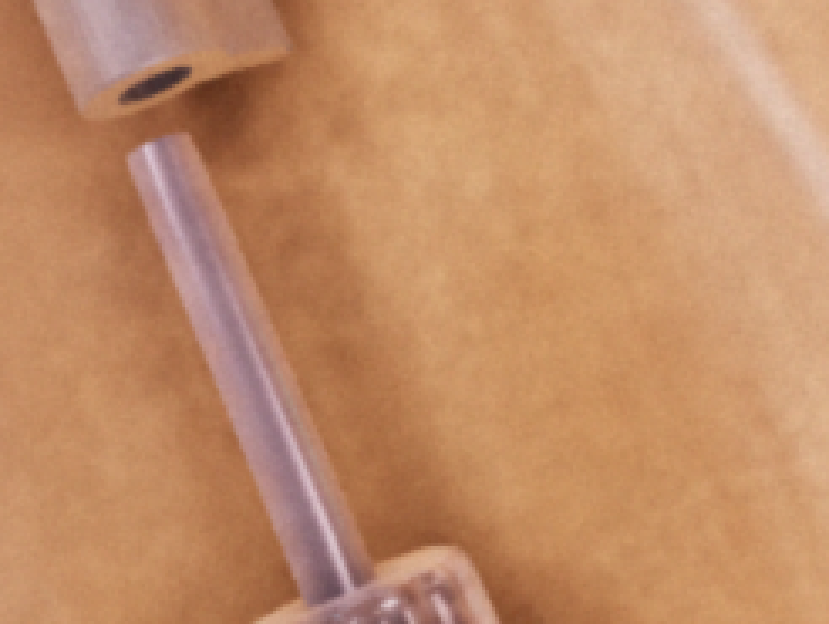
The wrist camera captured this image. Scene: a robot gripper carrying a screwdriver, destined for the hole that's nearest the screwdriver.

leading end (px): (157, 146)
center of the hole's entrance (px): (155, 85)
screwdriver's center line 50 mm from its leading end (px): (338, 578)
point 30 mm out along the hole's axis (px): (261, 331)
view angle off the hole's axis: 76 deg
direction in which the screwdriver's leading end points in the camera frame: [-0.40, -0.88, 0.25]
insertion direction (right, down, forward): [-0.40, -0.88, 0.25]
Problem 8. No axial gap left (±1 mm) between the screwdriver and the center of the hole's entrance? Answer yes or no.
no
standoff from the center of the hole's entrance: 6.5 mm
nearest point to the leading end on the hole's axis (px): (177, 137)
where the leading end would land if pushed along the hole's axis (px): (135, 94)
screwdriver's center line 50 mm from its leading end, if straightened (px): (341, 577)
